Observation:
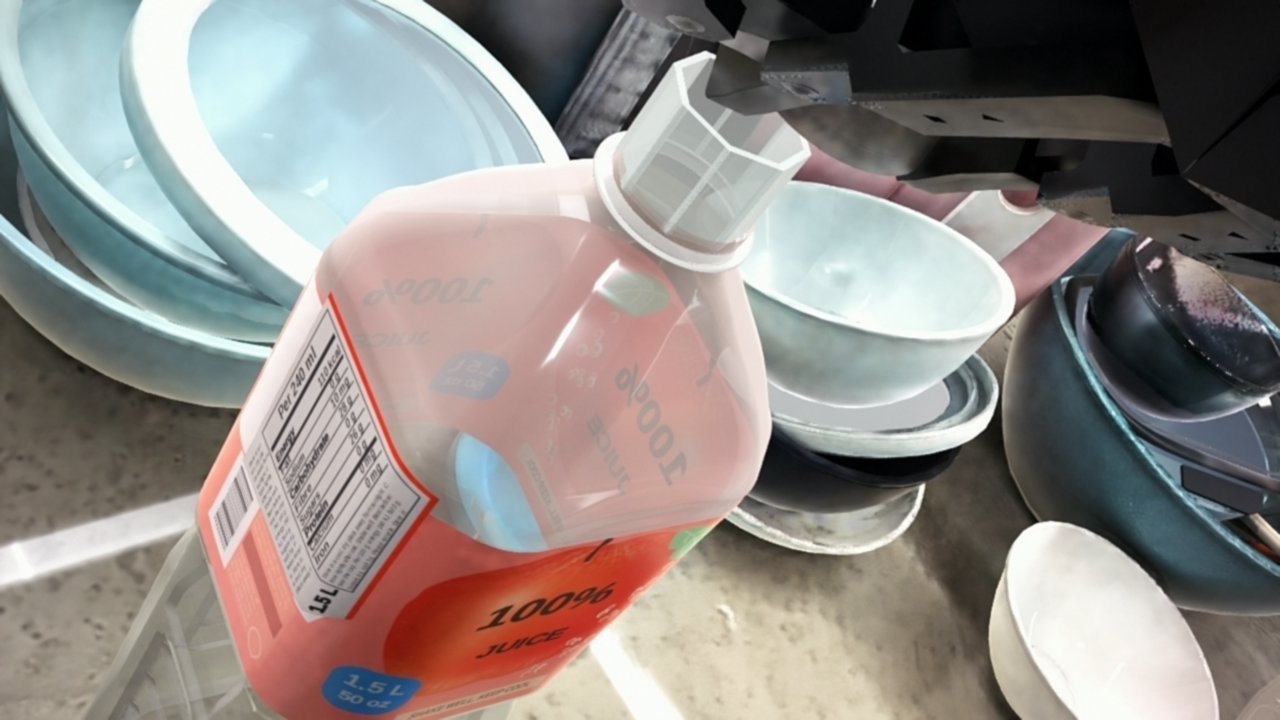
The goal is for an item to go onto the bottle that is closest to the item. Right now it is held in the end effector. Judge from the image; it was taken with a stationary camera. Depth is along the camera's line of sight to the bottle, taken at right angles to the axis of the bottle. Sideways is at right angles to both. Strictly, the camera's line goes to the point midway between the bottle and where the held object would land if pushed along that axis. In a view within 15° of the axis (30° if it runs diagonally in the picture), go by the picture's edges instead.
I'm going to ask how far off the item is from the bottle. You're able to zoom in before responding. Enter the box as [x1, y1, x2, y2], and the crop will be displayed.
[580, 0, 990, 410]
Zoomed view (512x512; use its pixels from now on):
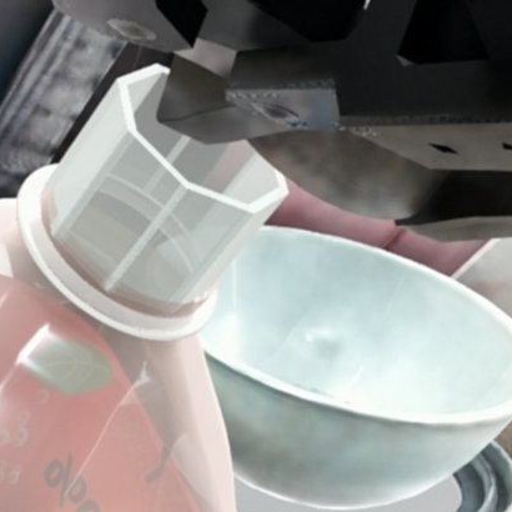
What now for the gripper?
Tilt the item's tail end 4 degrees to the right, pivoting on its bottom. Move the item 12.2 mm to the left and 8.1 mm toward the viewer. Then push it straight on.
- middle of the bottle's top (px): (204, 135)
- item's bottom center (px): (324, 134)
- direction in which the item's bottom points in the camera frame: [-0.43, 0.62, 0.66]
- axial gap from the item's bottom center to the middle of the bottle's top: 7.0 mm
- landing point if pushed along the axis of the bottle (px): (293, 171)
